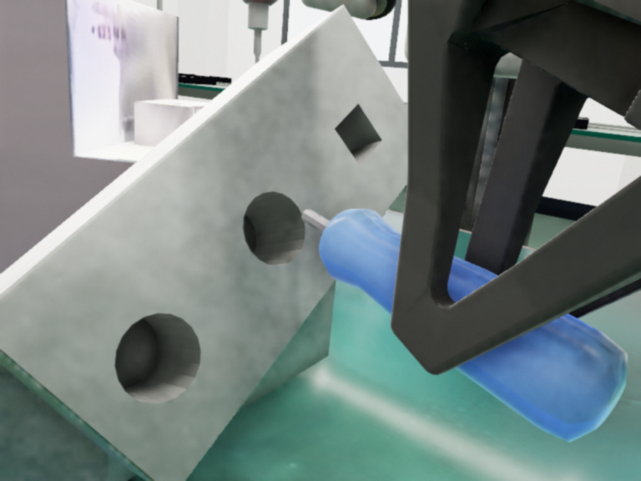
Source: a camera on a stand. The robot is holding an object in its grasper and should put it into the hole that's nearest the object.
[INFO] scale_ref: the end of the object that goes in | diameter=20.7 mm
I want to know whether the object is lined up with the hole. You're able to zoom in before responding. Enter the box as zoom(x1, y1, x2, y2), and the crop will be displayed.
zoom(200, 90, 440, 330)
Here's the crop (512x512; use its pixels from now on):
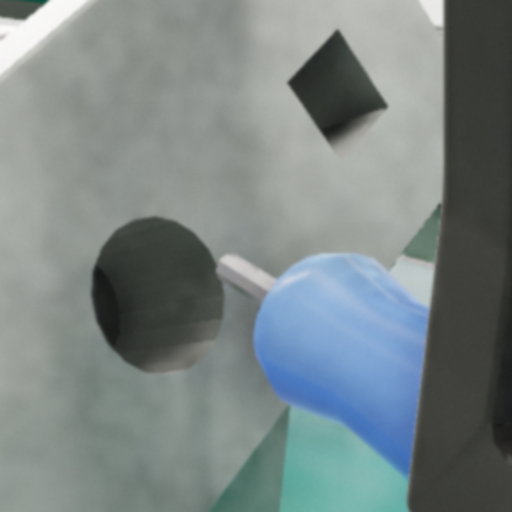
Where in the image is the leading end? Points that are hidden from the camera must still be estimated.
(227, 266)
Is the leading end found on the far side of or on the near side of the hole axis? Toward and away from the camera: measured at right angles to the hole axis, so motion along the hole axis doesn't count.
far side
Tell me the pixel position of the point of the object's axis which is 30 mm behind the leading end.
(384, 365)
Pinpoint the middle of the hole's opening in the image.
(160, 295)
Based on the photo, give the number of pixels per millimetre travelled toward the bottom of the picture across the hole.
7.4
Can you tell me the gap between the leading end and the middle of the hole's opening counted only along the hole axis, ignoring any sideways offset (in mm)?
6.4 mm
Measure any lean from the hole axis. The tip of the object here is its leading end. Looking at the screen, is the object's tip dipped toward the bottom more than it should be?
No
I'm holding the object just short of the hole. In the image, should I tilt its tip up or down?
Down
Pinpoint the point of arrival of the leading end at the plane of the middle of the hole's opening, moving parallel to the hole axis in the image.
(199, 273)
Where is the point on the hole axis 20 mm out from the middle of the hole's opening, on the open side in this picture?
(252, 276)
